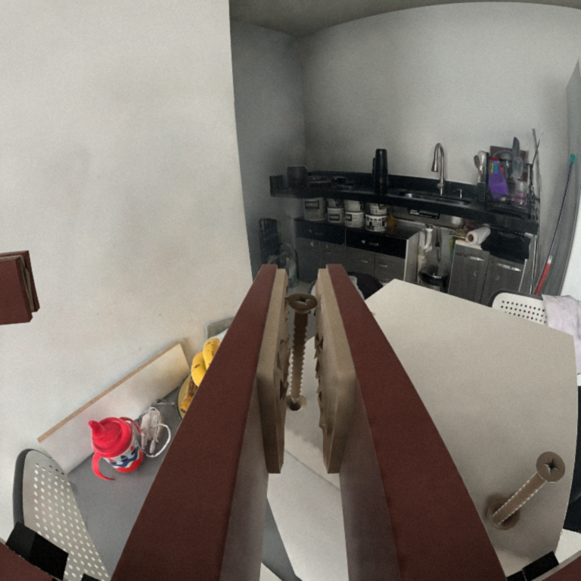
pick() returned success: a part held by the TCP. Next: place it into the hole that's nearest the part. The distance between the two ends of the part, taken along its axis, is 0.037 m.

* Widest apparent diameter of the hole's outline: 21 px
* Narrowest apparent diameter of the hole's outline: 15 px
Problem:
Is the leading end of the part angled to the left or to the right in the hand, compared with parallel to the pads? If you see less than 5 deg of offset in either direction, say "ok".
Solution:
ok
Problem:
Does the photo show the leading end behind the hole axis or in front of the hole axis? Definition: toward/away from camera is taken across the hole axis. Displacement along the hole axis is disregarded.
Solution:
In front
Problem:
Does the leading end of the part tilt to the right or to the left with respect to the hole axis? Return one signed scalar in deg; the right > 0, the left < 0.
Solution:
-6
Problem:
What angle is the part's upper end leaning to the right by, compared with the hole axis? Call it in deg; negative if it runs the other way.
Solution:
6
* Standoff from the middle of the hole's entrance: 1.2 mm
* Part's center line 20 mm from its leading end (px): [298, 355]
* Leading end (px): [294, 404]
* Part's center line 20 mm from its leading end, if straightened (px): [290, 353]
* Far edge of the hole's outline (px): [294, 394]
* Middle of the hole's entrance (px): [294, 402]
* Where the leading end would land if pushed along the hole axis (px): [294, 406]
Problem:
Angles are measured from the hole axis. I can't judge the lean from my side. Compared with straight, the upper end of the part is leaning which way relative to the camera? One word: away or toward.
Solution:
toward
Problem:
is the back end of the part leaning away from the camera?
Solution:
no
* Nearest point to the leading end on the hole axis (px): [294, 399]
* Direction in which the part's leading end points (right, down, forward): [-0.04, 0.88, 0.46]
